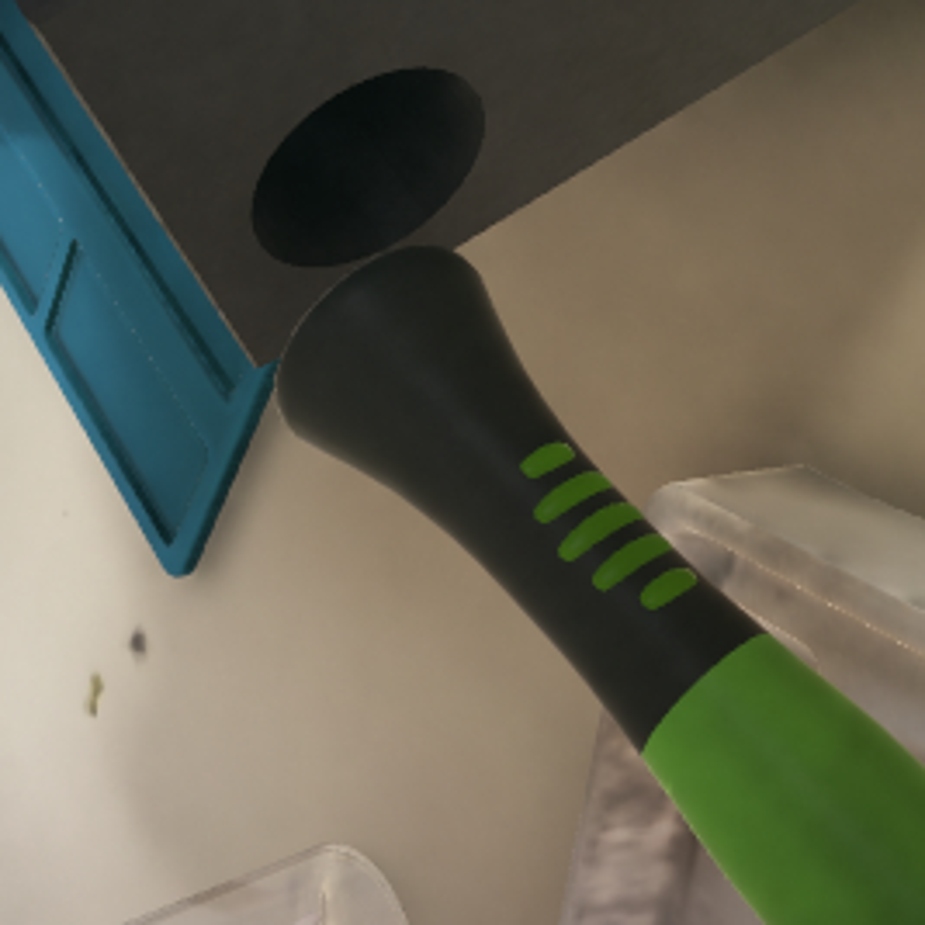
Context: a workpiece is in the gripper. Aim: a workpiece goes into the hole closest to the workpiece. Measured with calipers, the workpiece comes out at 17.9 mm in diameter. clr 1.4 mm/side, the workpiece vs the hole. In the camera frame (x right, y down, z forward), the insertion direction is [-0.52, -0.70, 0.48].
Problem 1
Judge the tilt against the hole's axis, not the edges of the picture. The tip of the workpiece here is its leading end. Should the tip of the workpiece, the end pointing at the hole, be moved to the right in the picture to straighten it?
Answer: Yes

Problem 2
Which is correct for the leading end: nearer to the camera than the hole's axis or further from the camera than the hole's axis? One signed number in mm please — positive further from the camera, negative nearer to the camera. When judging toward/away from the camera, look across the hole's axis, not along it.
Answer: 0.2
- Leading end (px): [360, 324]
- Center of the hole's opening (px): [371, 172]
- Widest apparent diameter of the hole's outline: 265 px
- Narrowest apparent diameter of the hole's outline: 157 px
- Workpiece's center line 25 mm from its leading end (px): [581, 561]
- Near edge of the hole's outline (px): [326, 100]
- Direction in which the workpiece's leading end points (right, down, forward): [-0.64, -0.63, 0.45]
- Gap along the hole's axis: 10.7 mm
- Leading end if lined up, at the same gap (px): [440, 267]
